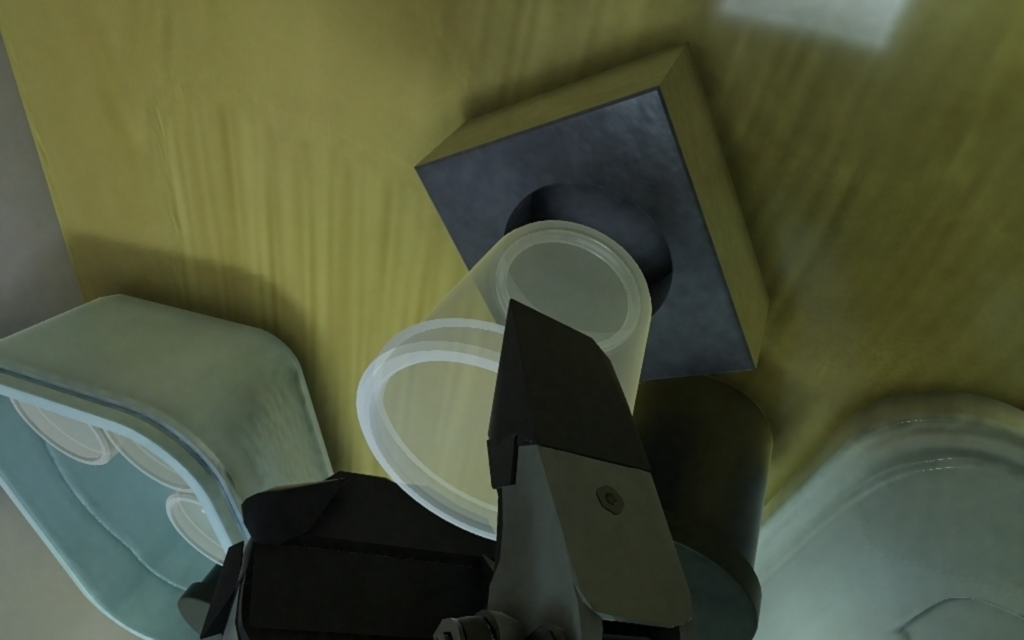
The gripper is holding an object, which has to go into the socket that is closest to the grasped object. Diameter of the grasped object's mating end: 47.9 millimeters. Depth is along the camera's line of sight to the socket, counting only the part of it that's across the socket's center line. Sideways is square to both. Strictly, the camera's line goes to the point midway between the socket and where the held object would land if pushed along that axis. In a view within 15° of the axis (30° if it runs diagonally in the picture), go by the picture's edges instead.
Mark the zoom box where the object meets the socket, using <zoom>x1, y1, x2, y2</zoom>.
<zoom>370, 70, 820, 520</zoom>
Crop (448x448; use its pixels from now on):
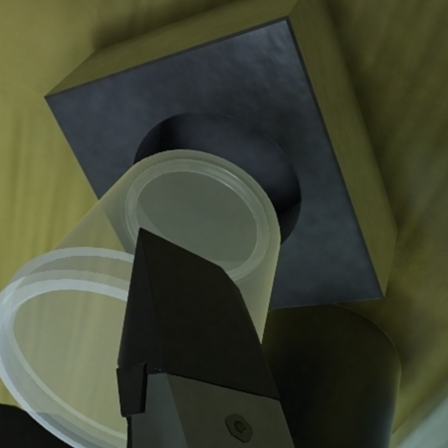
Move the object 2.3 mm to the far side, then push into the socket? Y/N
Yes. It's already straight, so go ahead.
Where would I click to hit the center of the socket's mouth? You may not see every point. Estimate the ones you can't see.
(213, 191)
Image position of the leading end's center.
(197, 221)
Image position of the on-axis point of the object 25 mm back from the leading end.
(165, 282)
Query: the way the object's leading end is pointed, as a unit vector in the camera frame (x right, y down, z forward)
[0.35, -0.60, 0.72]
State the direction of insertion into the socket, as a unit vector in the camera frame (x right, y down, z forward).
[0.38, -0.58, 0.72]
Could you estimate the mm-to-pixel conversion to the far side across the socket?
2.9
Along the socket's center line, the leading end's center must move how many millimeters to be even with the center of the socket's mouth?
17.6 mm
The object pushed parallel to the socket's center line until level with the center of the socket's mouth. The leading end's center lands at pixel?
(217, 185)
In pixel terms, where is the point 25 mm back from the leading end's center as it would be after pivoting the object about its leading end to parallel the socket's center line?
(162, 280)
